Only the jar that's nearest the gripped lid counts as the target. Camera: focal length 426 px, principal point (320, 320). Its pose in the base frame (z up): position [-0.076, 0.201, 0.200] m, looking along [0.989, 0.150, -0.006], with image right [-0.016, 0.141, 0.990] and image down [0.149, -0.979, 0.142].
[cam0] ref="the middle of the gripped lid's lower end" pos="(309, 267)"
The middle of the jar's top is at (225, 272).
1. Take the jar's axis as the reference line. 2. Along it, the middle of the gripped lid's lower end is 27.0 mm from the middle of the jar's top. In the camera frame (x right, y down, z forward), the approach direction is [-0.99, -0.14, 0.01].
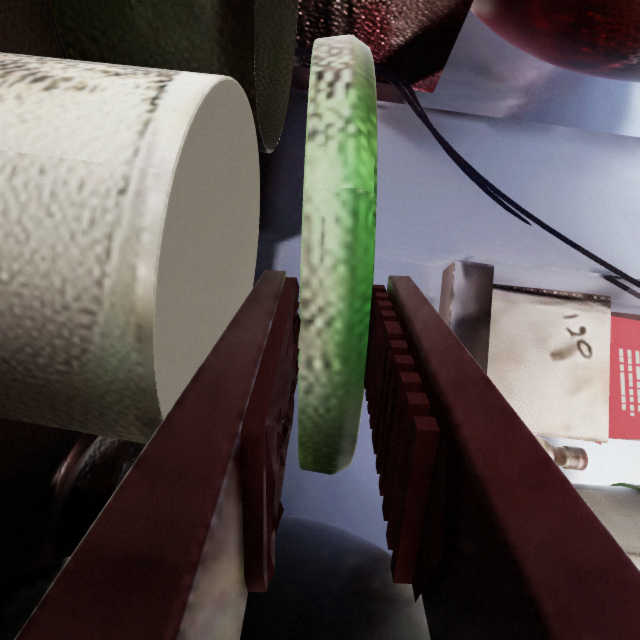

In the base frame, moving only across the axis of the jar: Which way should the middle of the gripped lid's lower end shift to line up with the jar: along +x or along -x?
+x
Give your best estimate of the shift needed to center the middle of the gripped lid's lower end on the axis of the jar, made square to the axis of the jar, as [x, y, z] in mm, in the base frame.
[6.2, -4.0, 0.0]
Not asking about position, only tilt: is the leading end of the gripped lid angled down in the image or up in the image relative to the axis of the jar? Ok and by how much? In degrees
6° down
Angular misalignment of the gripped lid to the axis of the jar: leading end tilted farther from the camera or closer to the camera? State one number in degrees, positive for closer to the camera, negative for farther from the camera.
+1
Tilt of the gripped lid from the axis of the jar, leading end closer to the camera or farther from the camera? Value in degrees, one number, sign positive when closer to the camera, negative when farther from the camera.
+1
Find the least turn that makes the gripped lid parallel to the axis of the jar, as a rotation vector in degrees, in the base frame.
[6, 0, 0]
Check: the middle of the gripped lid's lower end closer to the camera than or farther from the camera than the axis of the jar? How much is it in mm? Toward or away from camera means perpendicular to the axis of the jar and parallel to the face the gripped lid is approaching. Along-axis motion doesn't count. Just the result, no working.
5.0 mm closer
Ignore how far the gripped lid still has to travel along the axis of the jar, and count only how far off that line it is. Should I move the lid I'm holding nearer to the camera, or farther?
I should move it farther.
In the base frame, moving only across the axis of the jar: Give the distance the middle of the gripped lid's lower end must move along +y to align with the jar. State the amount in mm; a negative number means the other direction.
-4.0
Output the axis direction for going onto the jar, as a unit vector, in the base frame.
[0.00, 0.00, -1.00]
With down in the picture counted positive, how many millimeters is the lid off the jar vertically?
-5.4 mm
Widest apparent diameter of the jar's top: 377 px
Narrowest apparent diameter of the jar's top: 99 px
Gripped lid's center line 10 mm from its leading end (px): (341, 268)
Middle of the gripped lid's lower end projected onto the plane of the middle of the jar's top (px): (223, 254)
